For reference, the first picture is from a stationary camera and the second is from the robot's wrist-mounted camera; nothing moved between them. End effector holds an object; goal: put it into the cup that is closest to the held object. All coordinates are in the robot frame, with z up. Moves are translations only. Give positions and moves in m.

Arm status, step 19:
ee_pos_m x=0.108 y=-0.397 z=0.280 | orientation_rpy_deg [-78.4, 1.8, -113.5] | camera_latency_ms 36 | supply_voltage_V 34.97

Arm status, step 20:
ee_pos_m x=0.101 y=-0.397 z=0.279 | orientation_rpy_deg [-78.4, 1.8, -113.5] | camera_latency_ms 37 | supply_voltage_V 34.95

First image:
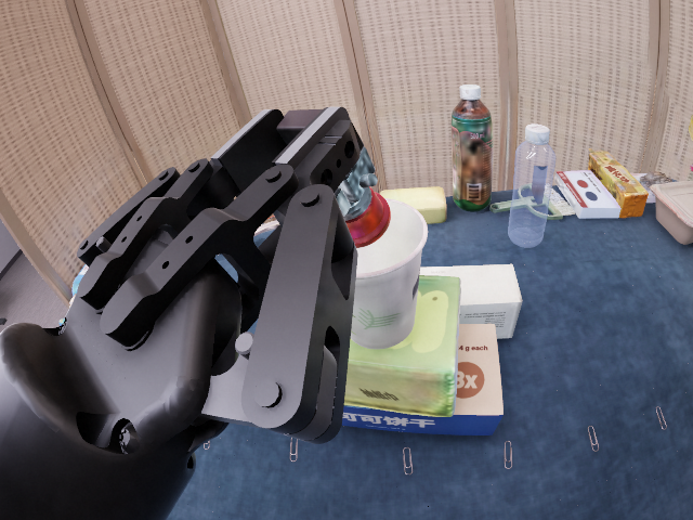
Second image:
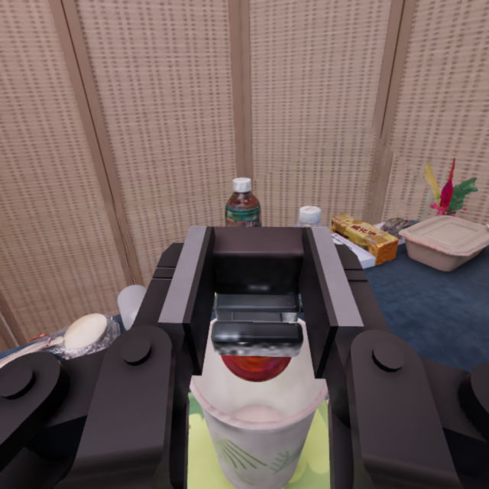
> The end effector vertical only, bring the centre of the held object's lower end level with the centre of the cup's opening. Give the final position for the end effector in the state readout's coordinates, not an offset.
x=0.101 y=-0.397 z=0.272
